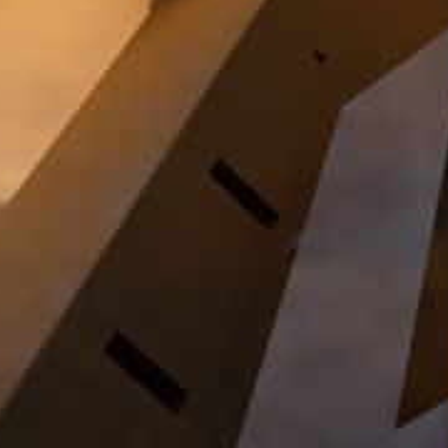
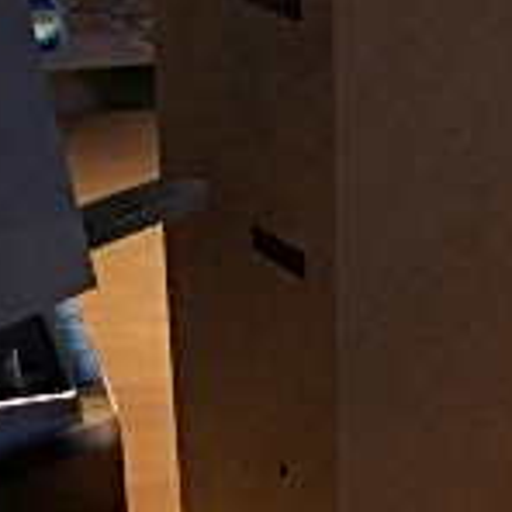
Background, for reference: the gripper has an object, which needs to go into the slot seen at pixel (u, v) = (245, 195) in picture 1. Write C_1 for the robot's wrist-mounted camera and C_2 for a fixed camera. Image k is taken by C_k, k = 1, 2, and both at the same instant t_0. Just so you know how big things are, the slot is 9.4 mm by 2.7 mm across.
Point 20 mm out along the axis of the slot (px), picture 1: [374, 114]
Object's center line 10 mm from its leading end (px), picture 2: [108, 218]

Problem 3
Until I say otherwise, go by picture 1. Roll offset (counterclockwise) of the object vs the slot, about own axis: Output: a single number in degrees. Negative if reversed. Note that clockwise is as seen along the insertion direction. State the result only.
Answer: +5
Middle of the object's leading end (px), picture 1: [304, 264]
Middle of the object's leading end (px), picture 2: [198, 185]

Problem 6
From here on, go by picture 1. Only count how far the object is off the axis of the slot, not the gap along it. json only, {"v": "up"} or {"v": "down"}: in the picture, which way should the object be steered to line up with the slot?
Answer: {"v": "up"}

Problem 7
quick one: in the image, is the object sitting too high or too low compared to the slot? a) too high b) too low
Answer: b
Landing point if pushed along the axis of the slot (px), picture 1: [279, 278]
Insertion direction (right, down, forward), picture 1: [-0.68, 0.48, 0.55]
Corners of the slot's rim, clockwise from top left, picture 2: [251, 222], [305, 254], [306, 281], [251, 248]
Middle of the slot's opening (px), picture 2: [278, 251]

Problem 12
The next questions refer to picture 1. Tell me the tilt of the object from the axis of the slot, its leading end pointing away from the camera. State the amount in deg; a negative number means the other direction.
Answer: -5

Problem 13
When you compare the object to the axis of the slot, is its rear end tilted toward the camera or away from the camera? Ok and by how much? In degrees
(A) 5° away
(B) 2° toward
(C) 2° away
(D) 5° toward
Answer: A
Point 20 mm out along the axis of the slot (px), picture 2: [88, 305]
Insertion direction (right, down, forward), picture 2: [0.82, -0.20, 0.54]
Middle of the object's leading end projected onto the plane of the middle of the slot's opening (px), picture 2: [233, 176]
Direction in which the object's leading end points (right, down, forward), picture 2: [0.80, -0.29, 0.53]

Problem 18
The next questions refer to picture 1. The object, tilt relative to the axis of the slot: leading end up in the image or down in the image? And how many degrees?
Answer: 3° down
